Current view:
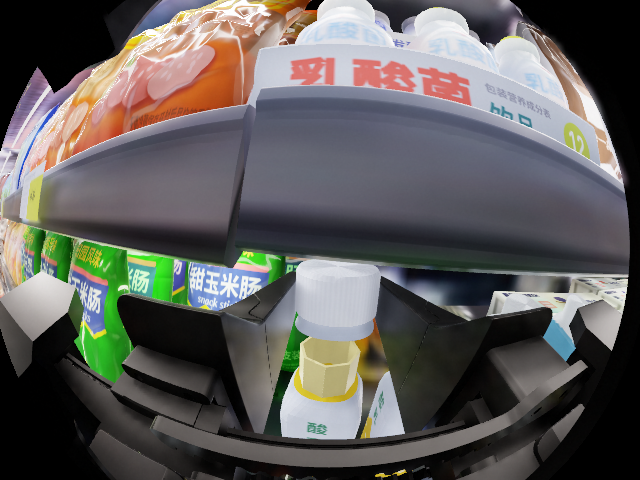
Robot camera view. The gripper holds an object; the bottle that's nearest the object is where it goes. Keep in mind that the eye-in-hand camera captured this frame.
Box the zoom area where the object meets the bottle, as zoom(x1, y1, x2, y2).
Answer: zoom(260, 230, 440, 410)
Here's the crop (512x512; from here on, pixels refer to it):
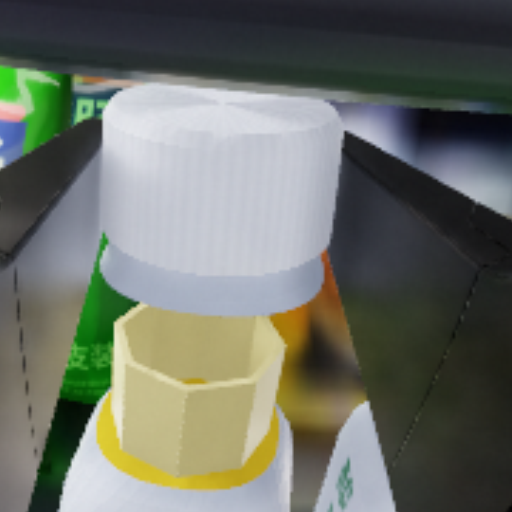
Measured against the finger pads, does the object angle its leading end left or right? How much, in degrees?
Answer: Right, 0.8°
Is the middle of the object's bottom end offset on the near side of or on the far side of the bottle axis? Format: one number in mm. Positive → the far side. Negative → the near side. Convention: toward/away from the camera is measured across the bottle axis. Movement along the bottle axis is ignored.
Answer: -3.3
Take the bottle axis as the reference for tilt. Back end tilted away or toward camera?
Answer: away
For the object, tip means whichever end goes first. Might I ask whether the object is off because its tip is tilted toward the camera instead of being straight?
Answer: Yes
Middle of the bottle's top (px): (198, 335)
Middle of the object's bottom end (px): (213, 259)
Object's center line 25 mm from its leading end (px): (224, 112)
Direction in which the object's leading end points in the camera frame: [-0.05, 0.99, 0.11]
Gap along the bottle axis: 18.8 mm
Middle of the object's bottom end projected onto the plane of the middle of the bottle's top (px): (203, 347)
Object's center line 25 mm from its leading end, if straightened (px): (227, 115)
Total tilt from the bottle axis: 4.3°
